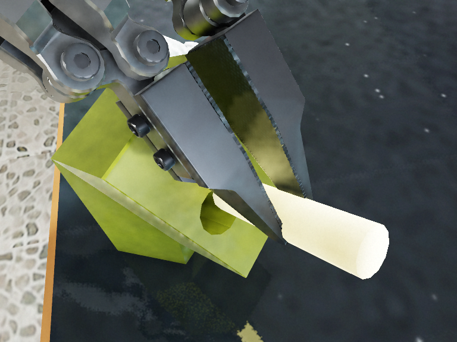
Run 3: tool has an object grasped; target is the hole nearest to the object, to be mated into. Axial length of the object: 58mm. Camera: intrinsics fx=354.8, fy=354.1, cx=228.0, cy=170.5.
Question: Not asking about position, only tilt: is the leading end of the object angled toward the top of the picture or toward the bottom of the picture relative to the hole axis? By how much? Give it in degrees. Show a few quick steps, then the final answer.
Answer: Leading end at (228, 191)
50 mm back along its center line: (344, 240)
If it were straight, that would be at (353, 226)
The difference has a component of 15.8 px toward the bottom of the picture
At about 3.84 px/mm, that's 15.8 / 3.84 = 4.1 mm
Its back end leans asin(4.1 / 50) = 5° that way, so its leading end points toward the top of the picture
Final answer: up, 5°

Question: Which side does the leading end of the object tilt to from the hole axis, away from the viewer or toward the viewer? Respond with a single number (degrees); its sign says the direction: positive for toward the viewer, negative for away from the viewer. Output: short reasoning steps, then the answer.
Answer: Leading end at (228, 191)
50 mm back along its center line: (344, 240)
If it were straight, that would be at (353, 226)
The difference has a component of 3.9 px toward the viewer
At about 1.9 px/mm, that's 3.9 / 1.9 = 2.1 mm
Its back end leans asin(2.1 / 50) = 2° that way, so its leading end points away from the viewer
Final answer: -2

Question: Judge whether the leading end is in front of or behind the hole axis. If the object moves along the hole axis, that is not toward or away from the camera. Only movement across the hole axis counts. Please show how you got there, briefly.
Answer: Leading end at (228, 191), hole at (219, 210)
Gap along the axis ≈ 7.0 mm
Pushed straight in, it lands at (216, 188)
Its miss has a component of 10.3 px toward the viewer
Scale that way ≈ 1.94 px/mm
Offset = 10.3 / 1.94 = 5.3 mm
Final answer: in front

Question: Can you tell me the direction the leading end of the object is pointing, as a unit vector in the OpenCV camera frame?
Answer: [-0.60, -0.21, 0.77]
